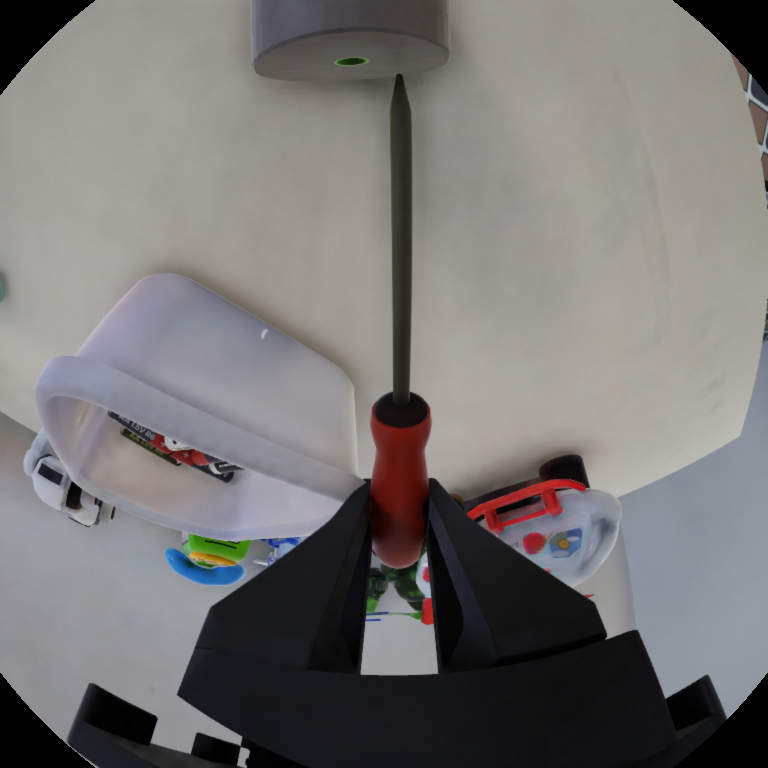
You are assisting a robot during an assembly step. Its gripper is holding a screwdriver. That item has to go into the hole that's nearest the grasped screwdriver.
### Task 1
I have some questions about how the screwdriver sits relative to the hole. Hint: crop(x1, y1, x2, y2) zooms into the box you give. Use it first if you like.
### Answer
crop(340, 40, 510, 210)
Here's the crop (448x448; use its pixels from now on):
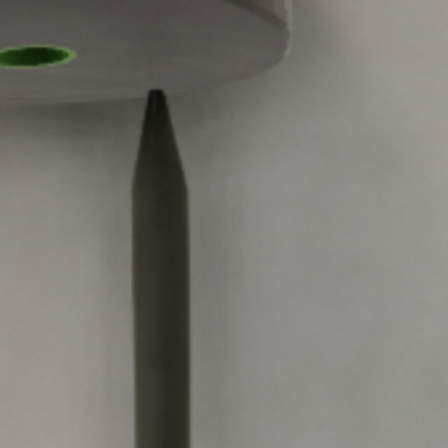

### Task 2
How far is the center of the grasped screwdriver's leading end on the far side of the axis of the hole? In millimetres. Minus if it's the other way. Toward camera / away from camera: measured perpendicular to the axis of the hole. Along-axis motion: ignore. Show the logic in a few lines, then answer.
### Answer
Leading end at (156, 91), hole at (30, 57)
Gap along the axis ≈ 2.6 mm
Pushed straight in, it lands at (155, 58)
Its miss has a component of 5.0 px further from the camera
Scale that way ≈ 3.59 px/mm
Offset = 5.0 / 3.59 = 1.4 mm
=> 1.4

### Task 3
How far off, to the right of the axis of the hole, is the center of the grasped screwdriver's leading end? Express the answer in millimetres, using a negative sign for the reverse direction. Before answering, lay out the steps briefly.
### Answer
Leading end at (156, 91), hole at (30, 57)
Gap along the axis ≈ 2.6 mm
Pushed straight in, it lands at (155, 58)
Its miss has a component of 125.2 px to the right
Scale that way ≈ 15.32 px/mm
Offset = 125.2 / 15.32 = 8.2 mm
=> 8.2

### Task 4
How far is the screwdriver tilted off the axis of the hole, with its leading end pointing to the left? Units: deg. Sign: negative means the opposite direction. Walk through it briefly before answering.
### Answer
Leading end at (156, 91)
20 mm back along its center line: (161, 355)
If it were straight, that would be at (161, 354)
The difference has a component of 1.5 px to the left
At about 14.46 px/mm, that's 1.5 / 14.46 = 0.1 mm
Its back end leans asin(0.1 / 20) = 0° that way
=> 0

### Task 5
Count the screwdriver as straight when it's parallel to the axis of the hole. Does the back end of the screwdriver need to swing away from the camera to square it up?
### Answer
Yes

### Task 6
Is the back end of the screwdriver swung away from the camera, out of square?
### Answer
No

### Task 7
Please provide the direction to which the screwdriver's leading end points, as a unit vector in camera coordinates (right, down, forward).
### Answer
[-0.02, -0.83, -0.56]
